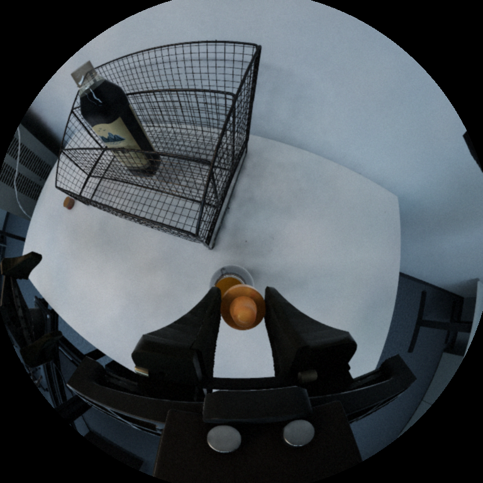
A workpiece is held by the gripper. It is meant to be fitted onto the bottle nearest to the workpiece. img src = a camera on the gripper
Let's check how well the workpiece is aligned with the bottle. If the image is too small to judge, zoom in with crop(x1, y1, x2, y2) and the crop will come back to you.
crop(200, 230, 300, 330)
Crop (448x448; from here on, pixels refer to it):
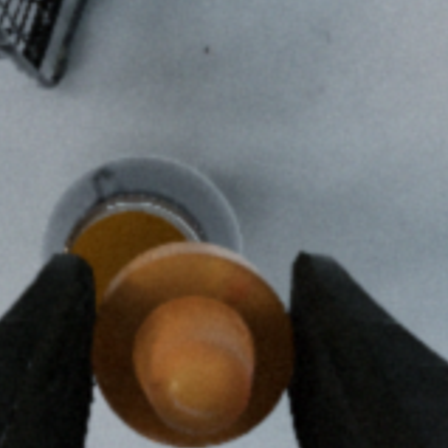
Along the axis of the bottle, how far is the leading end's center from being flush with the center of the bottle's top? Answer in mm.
Can't tell exactly when looking along the axis: about 11 to 27 mm. A look from the side would settle it.
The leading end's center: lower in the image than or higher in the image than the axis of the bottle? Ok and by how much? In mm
lower, 8 mm
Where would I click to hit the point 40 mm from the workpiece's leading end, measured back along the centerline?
(199, 384)
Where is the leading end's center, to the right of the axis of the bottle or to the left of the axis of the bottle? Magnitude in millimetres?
right, 10 mm
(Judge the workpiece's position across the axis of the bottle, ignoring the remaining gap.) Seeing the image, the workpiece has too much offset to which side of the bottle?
The right
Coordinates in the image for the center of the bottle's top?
(132, 277)
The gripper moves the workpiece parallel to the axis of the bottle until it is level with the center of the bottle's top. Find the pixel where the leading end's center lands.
(186, 319)
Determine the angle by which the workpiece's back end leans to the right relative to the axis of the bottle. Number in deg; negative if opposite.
-0.5
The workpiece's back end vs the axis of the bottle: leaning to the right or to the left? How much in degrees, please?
left, 0.5°
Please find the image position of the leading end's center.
(189, 333)
